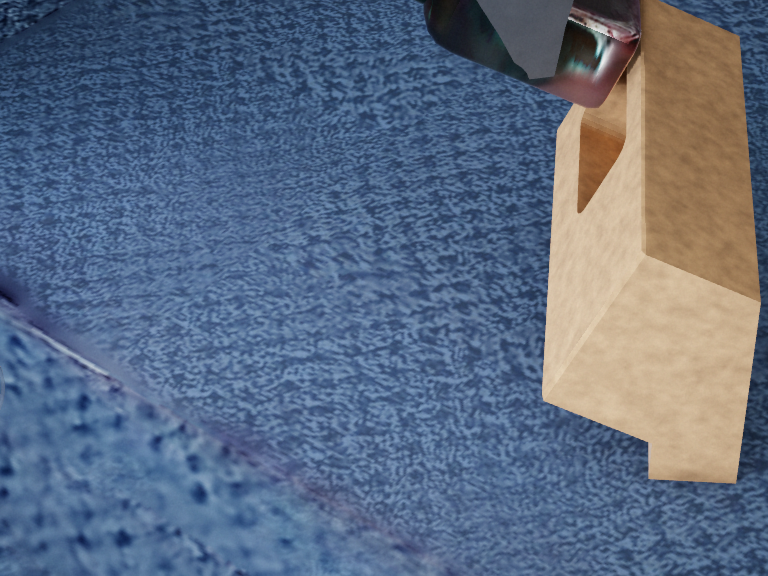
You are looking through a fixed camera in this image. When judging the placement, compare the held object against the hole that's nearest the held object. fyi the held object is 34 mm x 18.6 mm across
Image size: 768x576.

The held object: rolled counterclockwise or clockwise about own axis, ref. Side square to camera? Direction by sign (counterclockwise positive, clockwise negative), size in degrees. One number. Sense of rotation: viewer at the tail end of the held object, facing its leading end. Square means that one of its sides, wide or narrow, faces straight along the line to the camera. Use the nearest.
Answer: -27
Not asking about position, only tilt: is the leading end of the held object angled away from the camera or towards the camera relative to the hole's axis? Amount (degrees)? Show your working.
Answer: Leading end at (618, 37)
10 mm back along its center line: (572, 18)
If it were straight, that would be at (572, 17)
The difference has a component of 0.1 px towards the camera
At about 1.12 px/mm, that's 0.1 / 1.12 = 0.1 mm
Its tail end leans asin(0.1 / 10) = 1° that way, so its leading end points away from the camera
Answer: 1° away
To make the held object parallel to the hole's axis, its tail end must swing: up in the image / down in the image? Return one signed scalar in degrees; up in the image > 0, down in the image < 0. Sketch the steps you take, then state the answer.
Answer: Leading end at (618, 37)
10 mm back along its center line: (572, 18)
If it were straight, that would be at (572, 17)
The difference has a component of 0.8 px down in the image
At about 5.2 px/mm, that's 0.8 / 5.2 = 0.2 mm
Its tail end leans asin(0.2 / 10) = 1° that way, so its leading end points up in the image
Answer: 1
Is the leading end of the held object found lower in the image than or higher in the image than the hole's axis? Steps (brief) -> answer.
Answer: Leading end at (618, 37), hole at (602, 129)
Gap along the axis ≈ 1.3 mm
Pushed straight in, it lands at (624, 39)
Its miss has a component of 91.1 px up in the image
Scale that way ≈ 5.22 px/mm
Offset = 91.1 / 5.22 = 17.5 mm
Answer: higher
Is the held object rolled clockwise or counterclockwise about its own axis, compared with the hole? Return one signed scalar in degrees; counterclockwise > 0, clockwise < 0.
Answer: 2
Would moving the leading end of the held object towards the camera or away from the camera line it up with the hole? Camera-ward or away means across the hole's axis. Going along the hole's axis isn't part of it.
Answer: towards
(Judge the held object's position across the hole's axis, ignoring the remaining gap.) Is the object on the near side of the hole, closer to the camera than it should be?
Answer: No
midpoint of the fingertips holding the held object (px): (537, 22)
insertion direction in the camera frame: [0.91, 0.37, 0.18]
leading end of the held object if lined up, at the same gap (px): (596, 126)
